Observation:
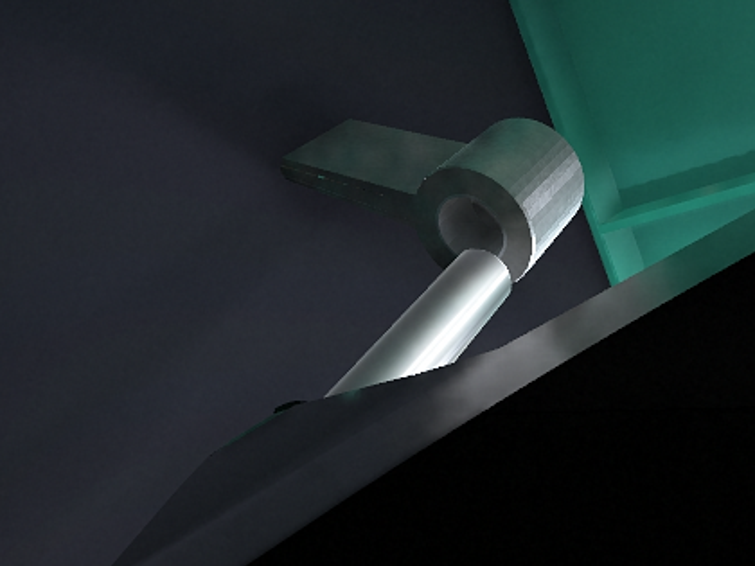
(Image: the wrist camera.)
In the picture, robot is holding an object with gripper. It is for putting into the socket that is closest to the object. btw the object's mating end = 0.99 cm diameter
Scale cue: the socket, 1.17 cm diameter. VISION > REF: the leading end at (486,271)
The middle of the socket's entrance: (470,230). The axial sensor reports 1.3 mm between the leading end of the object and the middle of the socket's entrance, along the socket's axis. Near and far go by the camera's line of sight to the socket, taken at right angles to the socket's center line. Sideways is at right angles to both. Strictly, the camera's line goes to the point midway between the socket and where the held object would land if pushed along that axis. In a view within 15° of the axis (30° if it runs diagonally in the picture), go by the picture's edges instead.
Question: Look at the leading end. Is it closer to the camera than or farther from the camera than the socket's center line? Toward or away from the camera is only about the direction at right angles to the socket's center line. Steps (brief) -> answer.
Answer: Leading end at (486,271), socket at (470,230)
Gap along the axis ≈ 1.3 mm
Pushed straight in, it lands at (490,267)
Its miss has a component of 12.4 px farther from the camera
Scale that way ≈ 4.62 px/mm
Offset = 12.4 / 4.62 = 2.7 mm
Answer: Farther

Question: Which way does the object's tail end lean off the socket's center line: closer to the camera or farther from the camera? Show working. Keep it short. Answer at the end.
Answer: If it were straight, the object would be seen about 44° from end-on
It's seen about 49° from end-on
Its tail end leans 49 - 44 = 5° farther from the camera, so its leading end points closer to the camera
Answer: Farther

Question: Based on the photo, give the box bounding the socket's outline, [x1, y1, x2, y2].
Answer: [438, 197, 503, 262]

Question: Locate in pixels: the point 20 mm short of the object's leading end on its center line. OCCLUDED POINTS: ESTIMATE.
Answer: (415,352)

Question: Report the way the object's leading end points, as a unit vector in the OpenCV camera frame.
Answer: [0.53, -0.57, 0.63]

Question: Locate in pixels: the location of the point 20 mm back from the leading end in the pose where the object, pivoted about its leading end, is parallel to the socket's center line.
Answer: (419,345)
